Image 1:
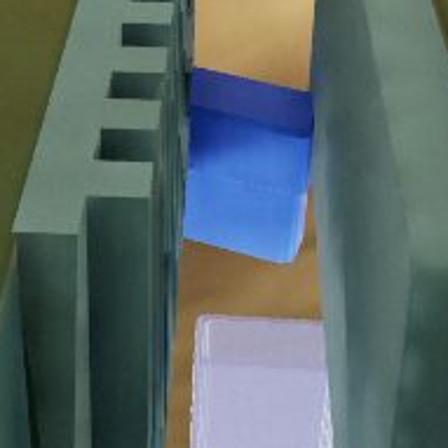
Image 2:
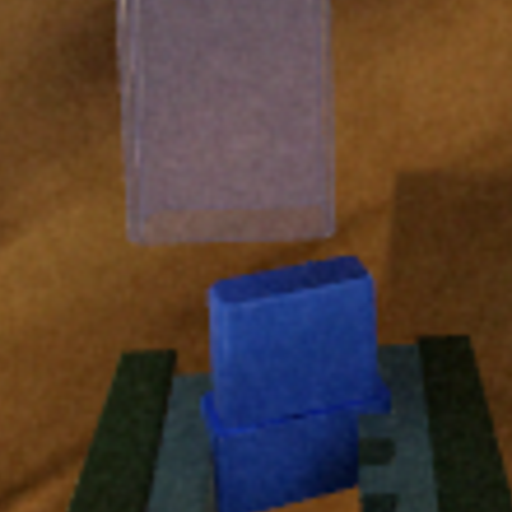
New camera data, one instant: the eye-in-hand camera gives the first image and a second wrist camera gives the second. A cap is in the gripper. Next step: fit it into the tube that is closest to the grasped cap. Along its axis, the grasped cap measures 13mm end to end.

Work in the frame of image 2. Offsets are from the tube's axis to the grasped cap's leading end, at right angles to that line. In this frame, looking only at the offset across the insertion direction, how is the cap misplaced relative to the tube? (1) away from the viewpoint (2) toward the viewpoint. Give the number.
1
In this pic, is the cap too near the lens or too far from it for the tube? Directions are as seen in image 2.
Too far
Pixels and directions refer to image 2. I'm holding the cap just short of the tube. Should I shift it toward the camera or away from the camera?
I should shift it toward the camera.
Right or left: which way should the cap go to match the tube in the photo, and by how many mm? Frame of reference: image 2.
Left, 3.0 mm
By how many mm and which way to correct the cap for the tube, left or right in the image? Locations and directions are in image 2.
3.0 mm left
